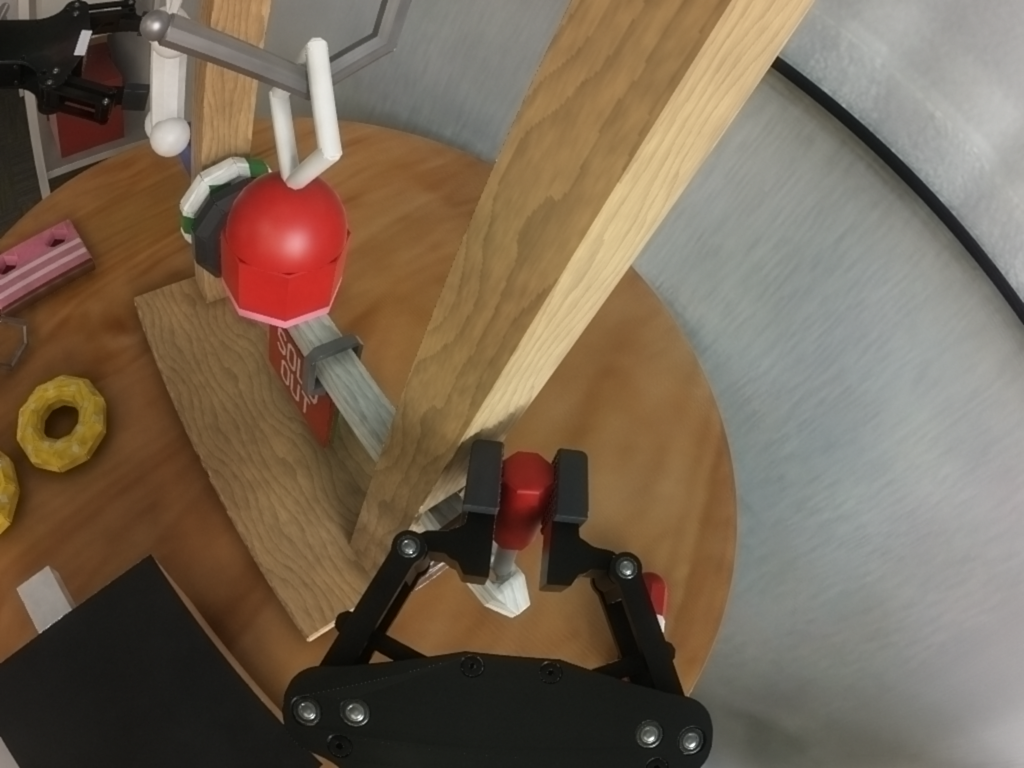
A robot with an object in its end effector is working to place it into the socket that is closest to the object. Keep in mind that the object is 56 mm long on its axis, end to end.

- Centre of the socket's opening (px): [497, 569]
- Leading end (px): [500, 571]
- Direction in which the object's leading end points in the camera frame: [-0.14, 0.72, 0.68]
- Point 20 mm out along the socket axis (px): [521, 551]
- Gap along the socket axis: 1 mm
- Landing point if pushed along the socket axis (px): [499, 572]
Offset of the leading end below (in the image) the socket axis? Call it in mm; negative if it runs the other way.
1
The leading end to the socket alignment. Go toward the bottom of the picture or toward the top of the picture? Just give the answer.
Up
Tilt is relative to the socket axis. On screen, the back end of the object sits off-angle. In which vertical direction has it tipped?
Up
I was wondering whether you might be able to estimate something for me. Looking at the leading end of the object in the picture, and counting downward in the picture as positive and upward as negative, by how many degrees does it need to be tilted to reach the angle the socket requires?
-9°
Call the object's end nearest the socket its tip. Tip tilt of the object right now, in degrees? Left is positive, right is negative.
-13°
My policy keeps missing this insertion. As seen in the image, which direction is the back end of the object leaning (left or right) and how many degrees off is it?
Left, 13 degrees
